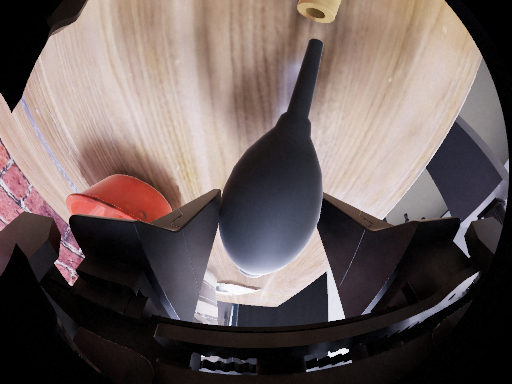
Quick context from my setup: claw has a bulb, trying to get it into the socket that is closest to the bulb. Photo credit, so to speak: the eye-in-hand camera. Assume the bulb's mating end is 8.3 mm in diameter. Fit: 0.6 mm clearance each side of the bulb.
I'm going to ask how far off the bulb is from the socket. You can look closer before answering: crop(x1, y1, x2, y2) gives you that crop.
crop(250, 0, 380, 130)
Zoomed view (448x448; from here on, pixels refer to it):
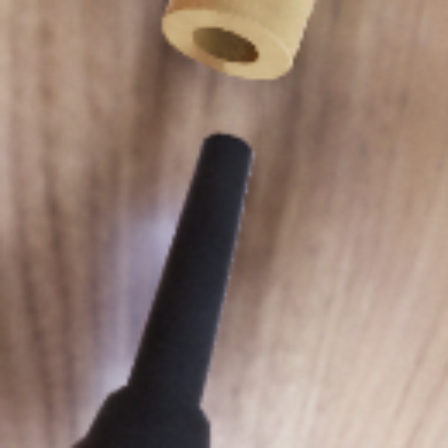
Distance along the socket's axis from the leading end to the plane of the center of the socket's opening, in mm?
16 mm
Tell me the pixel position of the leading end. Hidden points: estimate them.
(229, 140)
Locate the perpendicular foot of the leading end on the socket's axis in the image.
(190, 137)
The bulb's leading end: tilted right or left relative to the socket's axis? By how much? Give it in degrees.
6° left
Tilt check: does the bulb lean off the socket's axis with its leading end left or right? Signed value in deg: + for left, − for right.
6
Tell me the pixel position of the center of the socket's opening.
(225, 45)
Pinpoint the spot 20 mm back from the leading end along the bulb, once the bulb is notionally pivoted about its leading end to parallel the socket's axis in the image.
(179, 272)
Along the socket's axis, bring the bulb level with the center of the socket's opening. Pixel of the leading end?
(265, 46)
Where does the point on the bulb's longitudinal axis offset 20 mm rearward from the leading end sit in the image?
(195, 278)
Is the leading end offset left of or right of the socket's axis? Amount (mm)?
5 mm right
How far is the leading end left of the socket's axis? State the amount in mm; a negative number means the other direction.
-5
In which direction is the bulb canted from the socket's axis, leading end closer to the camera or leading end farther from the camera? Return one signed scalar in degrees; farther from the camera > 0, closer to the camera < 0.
-2
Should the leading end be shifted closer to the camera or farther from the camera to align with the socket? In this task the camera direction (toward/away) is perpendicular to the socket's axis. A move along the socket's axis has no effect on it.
farther
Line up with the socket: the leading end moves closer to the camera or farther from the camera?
farther
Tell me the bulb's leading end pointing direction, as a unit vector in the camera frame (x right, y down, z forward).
[0.21, -0.86, -0.47]
